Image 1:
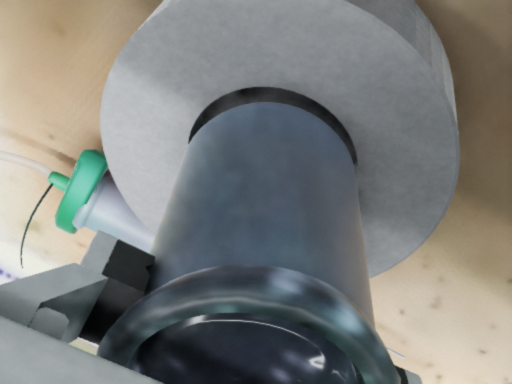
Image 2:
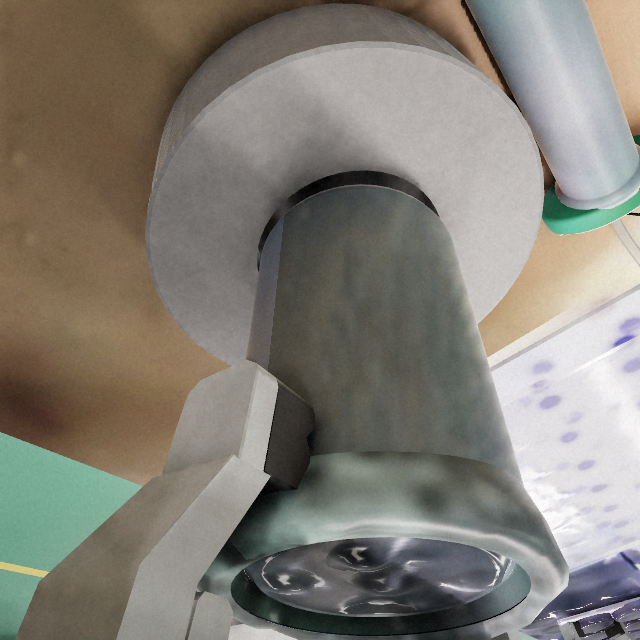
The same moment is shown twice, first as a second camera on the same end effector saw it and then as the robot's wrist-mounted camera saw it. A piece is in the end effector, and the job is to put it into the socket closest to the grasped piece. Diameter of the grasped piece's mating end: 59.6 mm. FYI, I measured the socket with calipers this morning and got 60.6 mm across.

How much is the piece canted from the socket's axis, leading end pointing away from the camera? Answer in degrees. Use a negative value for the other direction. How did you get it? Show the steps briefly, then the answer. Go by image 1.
If it were straight, the piece would be seen about 37° from end-on
It's seen about 31° from end-on
Its rear end leans 37 - 31 = 6° towards the camera, so its leading end points away from the camera
Answer: 6
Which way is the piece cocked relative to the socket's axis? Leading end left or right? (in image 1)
Left
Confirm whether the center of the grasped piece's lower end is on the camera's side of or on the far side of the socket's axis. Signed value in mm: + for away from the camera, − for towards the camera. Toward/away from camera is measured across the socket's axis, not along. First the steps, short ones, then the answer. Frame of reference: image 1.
Image 1: leading end at [267, 177], socket at [270, 164]
Image 2: leading end at [356, 264], socket at [351, 257]
Let g be the gap along the axis, d the offset away from image 1's camera, and s the offset to the right in image 1
s ≈ 0.5 mm
In image 1 it looks 4.8 mm out along the axis: 0.59 g + 0.81 d = 4.8
In image 2 it looks 2.7 mm out along the axis: 0.62 g - 0.46 d - 0.64 s = 2.7
Solving: g = 6.0 mm, d = 1.5 mm
Answer: 1.5
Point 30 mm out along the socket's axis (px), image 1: [253, 217]
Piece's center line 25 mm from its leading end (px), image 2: [360, 321]
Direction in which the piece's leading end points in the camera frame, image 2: [0.01, -0.71, 0.71]
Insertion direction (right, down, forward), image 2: [-0.15, -0.68, 0.72]
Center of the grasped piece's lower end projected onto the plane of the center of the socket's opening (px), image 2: [353, 253]
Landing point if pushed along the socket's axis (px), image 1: [270, 168]
